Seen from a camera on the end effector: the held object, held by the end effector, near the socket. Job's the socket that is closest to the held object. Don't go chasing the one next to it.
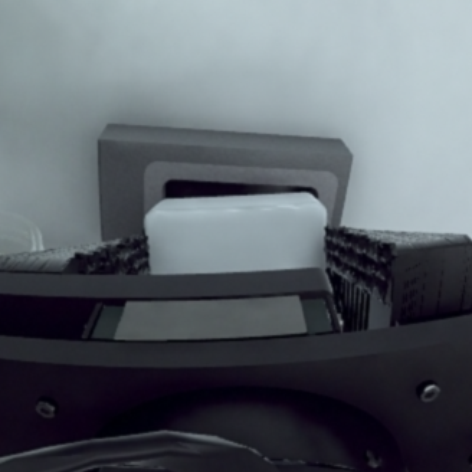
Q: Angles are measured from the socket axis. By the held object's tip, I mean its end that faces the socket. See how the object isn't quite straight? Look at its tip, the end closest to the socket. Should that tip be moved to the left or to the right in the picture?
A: Left
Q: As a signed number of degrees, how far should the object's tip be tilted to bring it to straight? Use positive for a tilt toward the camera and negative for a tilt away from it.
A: +19°
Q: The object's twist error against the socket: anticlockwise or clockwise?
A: The twist error is anticlockwise.
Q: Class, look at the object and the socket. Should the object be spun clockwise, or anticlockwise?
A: clockwise
